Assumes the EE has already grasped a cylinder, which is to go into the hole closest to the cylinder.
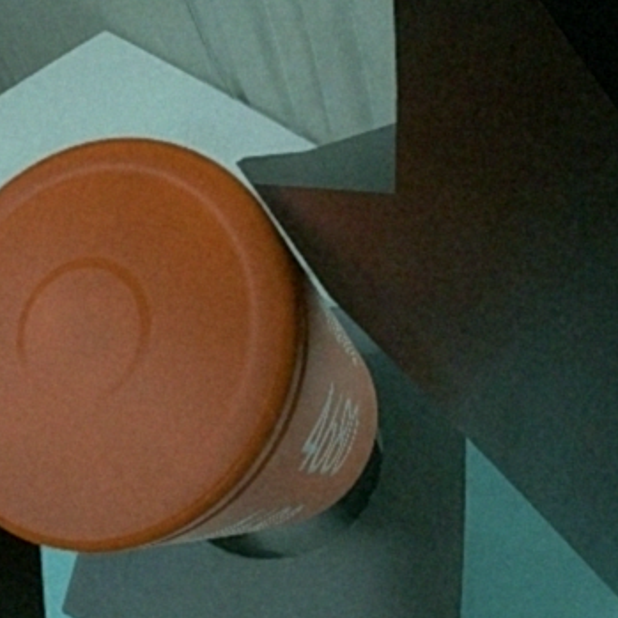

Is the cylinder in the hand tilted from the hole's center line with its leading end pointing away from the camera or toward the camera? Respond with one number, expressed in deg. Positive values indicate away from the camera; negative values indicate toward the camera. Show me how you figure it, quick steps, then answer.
Leading end at (267, 416)
50 mm back along its center line: (181, 378)
If it were straight, that would be at (198, 258)
The difference has a component of 84.9 px toward the camera
At about 5.04 px/mm, that's 84.9 / 5.04 = 16.8 mm
Its back end leans asin(16.8 / 50) = 20° that way, so its leading end points away from the camera
Answer: 20
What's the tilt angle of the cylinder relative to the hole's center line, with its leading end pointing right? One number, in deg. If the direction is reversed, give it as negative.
11
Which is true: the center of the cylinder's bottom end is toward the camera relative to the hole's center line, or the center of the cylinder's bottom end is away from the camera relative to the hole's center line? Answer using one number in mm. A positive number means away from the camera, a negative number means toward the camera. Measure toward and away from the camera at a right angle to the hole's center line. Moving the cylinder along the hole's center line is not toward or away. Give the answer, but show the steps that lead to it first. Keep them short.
Leading end at (267, 416), hole at (275, 457)
Gap along the axis ≈ 23.6 mm
Pushed straight in, it lands at (287, 464)
Its miss has a component of 11.2 px toward the camera
Scale that way ≈ 3.68 px/mm
Offset = 11.2 / 3.68 = 3.0 mm
Answer: -3.0
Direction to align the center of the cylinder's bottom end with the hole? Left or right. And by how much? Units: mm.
left, 2.0 mm
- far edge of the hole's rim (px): (240, 378)
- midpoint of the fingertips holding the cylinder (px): (128, 309)
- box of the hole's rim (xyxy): [173, 368, 382, 557]
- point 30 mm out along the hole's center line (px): (246, 394)
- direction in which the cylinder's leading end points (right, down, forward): [0.32, 0.32, 0.89]
